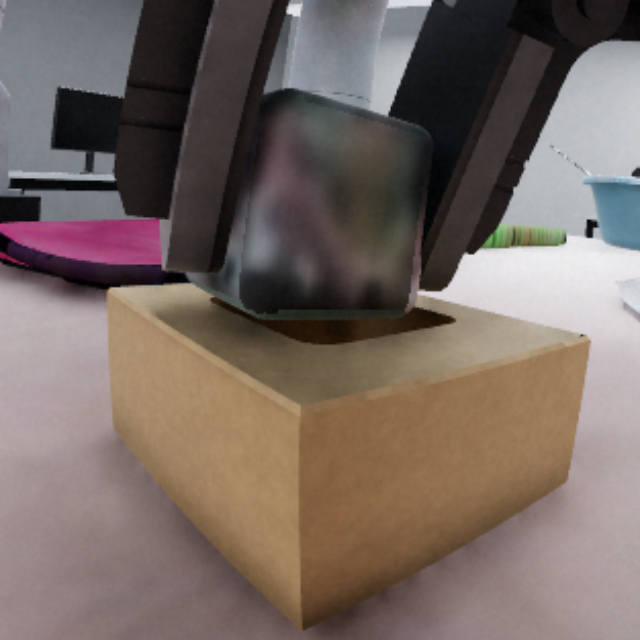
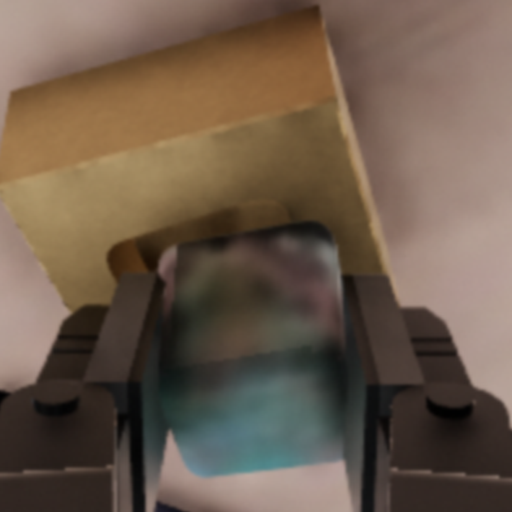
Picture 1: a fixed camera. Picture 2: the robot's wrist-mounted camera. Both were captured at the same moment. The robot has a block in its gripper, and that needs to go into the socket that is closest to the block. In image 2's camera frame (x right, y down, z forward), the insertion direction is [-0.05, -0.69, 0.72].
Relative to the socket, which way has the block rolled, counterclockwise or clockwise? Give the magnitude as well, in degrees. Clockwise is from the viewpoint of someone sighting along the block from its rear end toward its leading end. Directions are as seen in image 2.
Clockwise, 5°
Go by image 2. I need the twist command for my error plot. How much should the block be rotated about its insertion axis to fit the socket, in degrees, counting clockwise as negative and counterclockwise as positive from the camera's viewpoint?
5°
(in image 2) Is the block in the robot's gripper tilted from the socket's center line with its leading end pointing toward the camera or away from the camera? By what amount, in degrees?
Toward, 1°
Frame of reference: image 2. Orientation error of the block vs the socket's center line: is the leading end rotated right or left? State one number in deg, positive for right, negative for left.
4
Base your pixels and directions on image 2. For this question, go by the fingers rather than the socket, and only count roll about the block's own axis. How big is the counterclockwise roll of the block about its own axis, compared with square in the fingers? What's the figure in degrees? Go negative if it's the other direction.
11
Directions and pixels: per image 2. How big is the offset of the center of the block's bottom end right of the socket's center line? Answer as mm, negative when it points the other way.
6.1
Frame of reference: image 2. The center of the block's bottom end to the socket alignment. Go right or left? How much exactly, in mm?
Left, 6.1 mm
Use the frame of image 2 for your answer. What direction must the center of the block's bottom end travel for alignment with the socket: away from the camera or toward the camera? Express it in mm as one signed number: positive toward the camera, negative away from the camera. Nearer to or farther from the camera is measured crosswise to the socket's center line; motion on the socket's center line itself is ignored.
-1.3
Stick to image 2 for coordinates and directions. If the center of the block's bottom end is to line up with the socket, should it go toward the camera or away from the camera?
Away
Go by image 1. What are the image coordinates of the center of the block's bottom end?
(294, 303)
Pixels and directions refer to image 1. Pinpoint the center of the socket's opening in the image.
(331, 309)
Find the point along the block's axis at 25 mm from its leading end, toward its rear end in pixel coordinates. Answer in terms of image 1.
(319, 115)
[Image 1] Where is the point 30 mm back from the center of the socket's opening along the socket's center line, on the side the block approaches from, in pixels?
(350, 93)
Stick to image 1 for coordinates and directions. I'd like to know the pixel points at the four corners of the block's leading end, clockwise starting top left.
(178, 283), (321, 290), (426, 323), (251, 324)
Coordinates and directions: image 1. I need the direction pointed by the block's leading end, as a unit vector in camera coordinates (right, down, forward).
[-0.14, 0.99, 0.07]
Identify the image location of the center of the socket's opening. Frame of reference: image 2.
(217, 286)
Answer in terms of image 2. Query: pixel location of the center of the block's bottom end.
(257, 284)
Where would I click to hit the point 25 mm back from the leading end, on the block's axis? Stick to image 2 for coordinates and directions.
(256, 421)
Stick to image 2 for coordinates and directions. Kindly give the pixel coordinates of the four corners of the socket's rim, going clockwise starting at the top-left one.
(93, 241), (280, 193), (329, 328), (161, 367)
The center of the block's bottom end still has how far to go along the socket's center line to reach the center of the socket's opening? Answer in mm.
1.2 mm
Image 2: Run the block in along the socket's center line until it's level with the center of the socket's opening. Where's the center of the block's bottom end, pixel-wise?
(257, 278)
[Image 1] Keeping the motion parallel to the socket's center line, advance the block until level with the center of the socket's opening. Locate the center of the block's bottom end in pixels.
(293, 312)
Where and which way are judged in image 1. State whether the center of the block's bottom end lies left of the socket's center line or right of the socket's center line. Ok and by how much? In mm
Left, 5.1 mm
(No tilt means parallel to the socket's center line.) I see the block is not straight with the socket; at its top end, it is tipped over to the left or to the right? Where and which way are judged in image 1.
It is tipped to the right.
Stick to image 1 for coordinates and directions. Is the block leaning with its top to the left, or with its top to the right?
Top to the right
